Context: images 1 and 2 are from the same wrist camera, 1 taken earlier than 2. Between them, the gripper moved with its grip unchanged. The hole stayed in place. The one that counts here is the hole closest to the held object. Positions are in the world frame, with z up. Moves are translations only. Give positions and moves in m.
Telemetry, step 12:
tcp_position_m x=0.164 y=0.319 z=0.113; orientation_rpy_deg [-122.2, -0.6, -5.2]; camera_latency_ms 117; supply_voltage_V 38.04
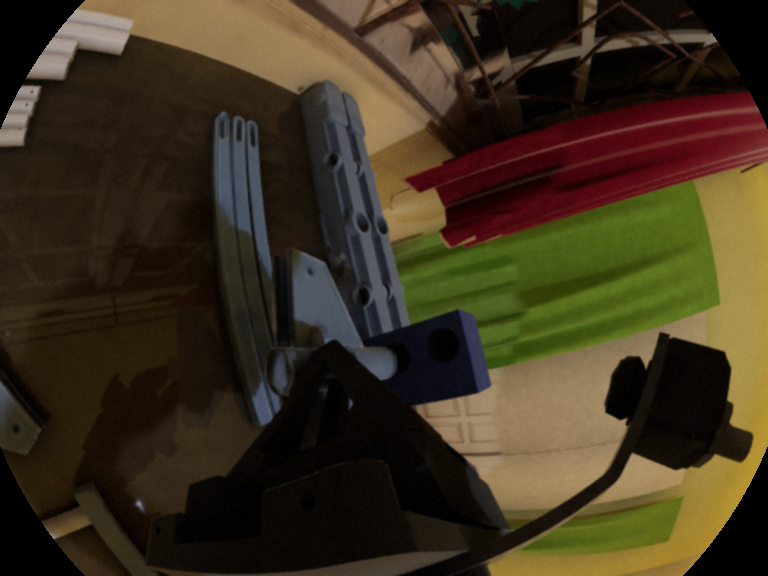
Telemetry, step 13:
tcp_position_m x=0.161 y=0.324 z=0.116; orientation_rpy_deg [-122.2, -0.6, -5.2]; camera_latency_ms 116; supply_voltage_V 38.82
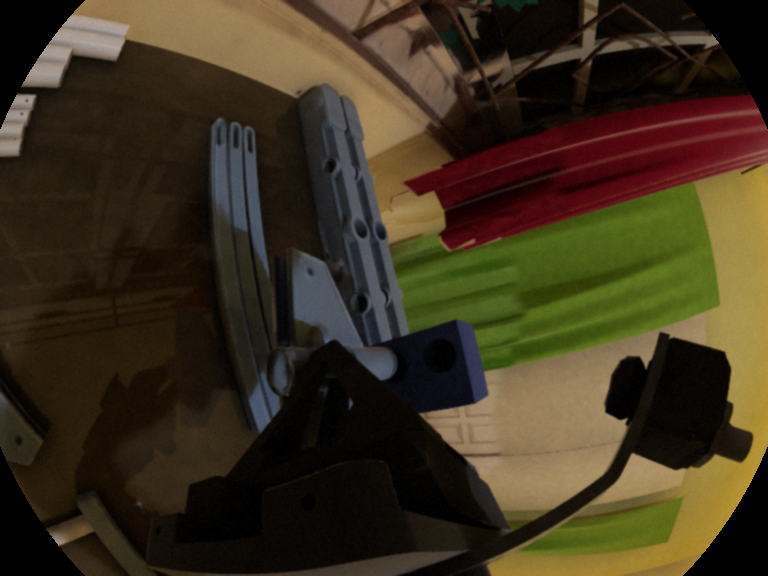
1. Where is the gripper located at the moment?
x=0.161 y=0.324 z=0.116
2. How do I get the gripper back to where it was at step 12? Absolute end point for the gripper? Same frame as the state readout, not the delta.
x=0.164 y=0.319 z=0.113
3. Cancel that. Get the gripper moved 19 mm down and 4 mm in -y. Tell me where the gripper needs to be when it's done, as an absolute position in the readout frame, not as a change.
x=0.161 y=0.320 z=0.097
